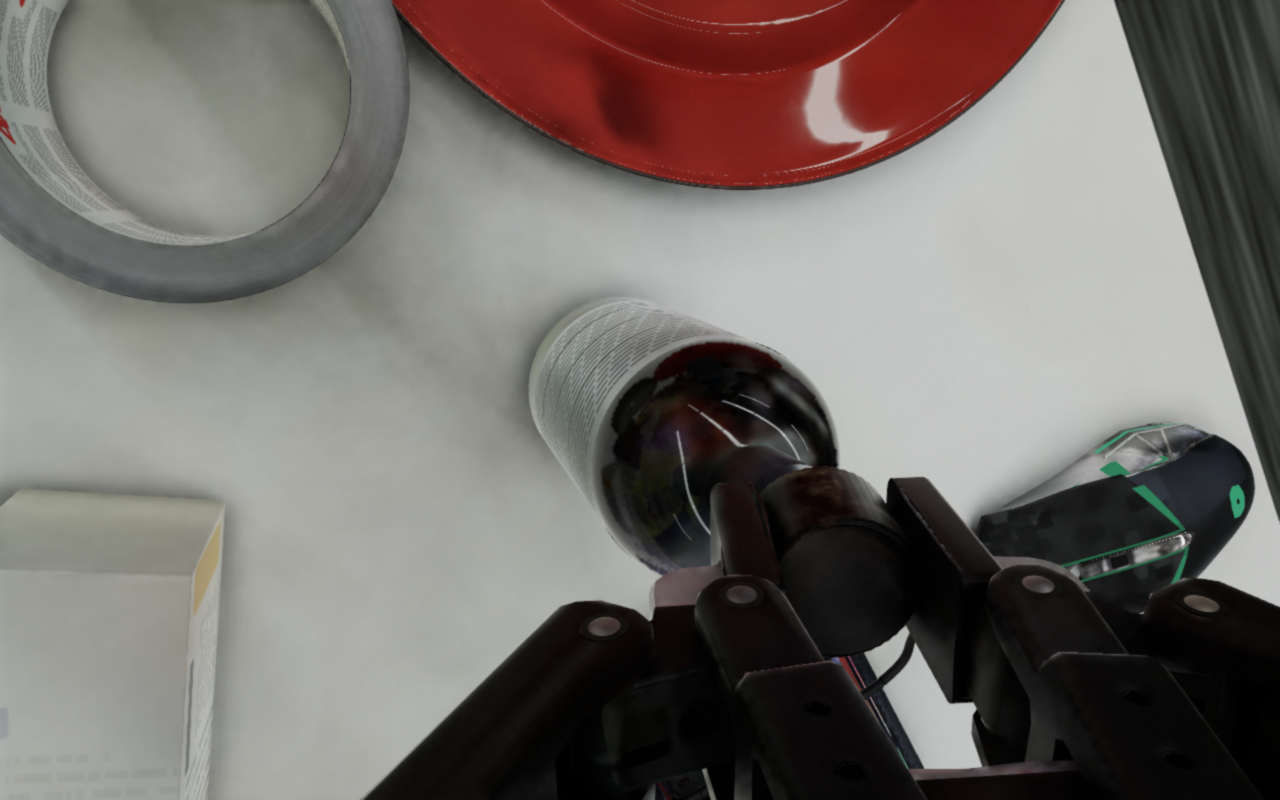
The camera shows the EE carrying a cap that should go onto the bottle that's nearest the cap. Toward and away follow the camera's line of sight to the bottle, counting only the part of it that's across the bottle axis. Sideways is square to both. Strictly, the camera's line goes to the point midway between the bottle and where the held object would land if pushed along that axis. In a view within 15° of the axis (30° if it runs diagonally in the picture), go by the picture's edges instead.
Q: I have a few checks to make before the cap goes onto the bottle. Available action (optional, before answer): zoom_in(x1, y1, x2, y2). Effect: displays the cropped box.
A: zoom_in(690, 380, 970, 660)
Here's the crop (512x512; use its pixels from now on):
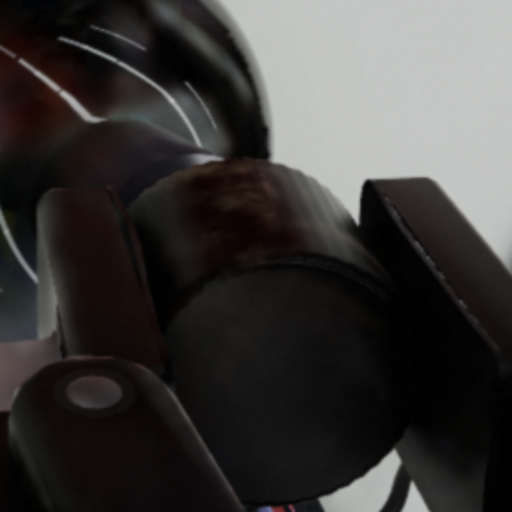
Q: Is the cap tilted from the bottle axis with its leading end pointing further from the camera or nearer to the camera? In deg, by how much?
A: 7° further
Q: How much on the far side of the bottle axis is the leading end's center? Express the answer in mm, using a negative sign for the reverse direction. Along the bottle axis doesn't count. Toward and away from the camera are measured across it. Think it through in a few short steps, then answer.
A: Leading end at [229, 279], bottle at [183, 254]
Gap along the axis ≈ 11.5 mm
Pushed straight on, it lands at [179, 241]
Its miss has a component of 11.6 px nearer to the camera
Scale that way ≈ 8.16 px/mm
Offset = 11.6 / 8.16 = 1.4 mm
Answer: -1.4
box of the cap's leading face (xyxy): [94, 156, 364, 395]
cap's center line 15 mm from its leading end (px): [263, 358]
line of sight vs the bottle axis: 33°
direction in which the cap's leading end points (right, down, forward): [-0.03, -0.35, 0.94]
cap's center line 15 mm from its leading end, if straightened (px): [305, 337]
